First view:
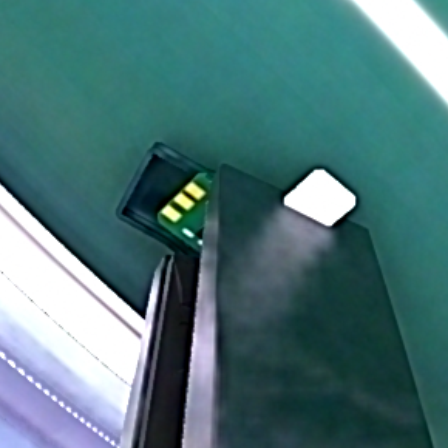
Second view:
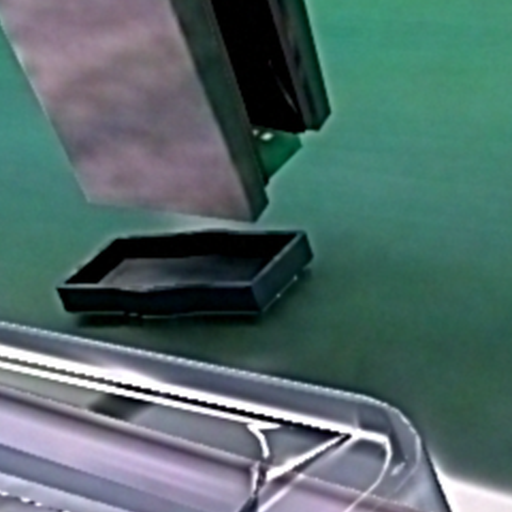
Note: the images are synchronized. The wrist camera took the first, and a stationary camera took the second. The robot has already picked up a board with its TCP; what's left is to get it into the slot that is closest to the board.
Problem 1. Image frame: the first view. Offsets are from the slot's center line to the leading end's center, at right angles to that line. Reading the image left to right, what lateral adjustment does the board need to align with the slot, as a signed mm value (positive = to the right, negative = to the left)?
-6.6 mm

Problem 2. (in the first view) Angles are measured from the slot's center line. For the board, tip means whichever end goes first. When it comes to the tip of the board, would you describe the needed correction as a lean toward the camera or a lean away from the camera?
Away

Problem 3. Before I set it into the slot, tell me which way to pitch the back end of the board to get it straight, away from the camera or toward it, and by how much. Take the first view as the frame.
Toward the camera by 14°

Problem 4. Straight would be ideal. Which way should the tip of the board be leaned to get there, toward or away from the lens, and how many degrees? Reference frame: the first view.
Away from the lens, 14°

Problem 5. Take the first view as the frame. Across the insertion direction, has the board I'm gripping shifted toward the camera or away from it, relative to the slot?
It has shifted toward the camera.

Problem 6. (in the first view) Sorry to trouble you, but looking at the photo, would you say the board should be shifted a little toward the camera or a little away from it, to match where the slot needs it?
away

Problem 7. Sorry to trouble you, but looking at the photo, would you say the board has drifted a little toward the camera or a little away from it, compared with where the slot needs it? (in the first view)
toward
